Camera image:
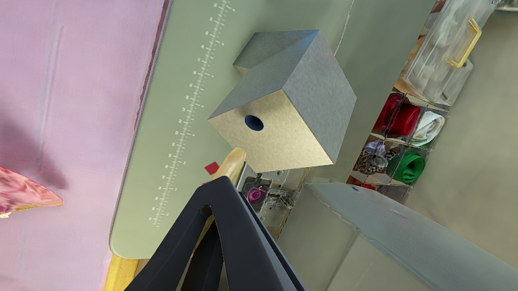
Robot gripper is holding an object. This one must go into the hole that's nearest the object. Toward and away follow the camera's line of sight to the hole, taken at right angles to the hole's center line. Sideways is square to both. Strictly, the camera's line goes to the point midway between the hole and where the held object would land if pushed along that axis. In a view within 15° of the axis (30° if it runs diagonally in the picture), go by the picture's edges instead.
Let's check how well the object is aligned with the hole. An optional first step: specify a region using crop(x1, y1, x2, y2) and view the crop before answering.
crop(210, 100, 310, 200)
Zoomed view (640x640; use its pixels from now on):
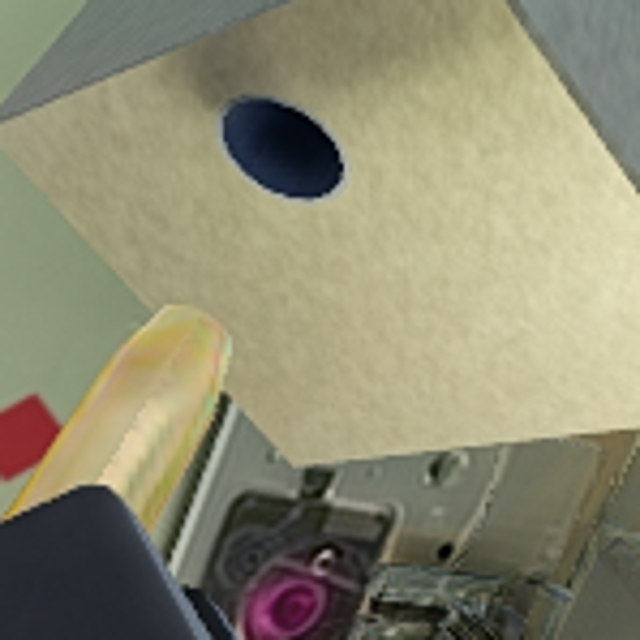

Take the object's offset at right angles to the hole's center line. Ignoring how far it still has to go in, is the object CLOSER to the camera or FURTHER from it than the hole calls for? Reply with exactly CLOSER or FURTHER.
FURTHER

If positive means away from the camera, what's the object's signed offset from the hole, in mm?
+4.3 mm

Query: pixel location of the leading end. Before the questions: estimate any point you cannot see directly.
[201, 322]

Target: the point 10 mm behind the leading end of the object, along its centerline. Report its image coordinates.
[138, 426]

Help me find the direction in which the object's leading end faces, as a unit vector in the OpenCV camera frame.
[0.42, -0.74, 0.53]

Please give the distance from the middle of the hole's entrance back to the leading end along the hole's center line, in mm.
14.6

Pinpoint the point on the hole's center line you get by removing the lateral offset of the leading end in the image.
[195, 281]

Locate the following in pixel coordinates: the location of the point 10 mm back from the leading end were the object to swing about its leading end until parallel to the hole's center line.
[136, 422]

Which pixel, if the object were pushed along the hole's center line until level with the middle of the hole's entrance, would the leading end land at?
[284, 192]

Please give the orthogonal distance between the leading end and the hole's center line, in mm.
4.8
